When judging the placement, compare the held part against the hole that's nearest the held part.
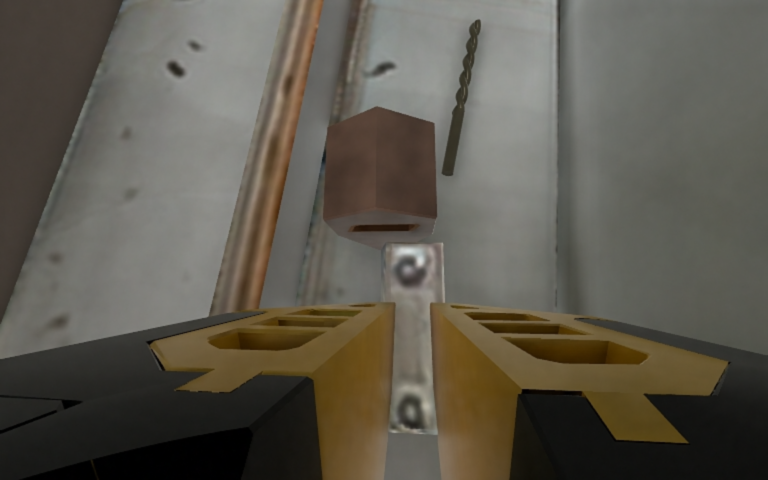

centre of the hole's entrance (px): (382, 228)
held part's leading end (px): (411, 242)
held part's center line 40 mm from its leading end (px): (412, 405)
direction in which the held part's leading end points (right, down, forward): [0.01, -0.97, 0.24]
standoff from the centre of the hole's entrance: 5.0 mm
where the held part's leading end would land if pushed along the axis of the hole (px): (411, 224)
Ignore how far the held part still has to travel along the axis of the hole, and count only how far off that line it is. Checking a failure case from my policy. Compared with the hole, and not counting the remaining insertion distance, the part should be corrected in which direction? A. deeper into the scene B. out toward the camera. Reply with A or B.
A
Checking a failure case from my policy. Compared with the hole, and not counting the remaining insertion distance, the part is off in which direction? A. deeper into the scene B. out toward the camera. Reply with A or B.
B
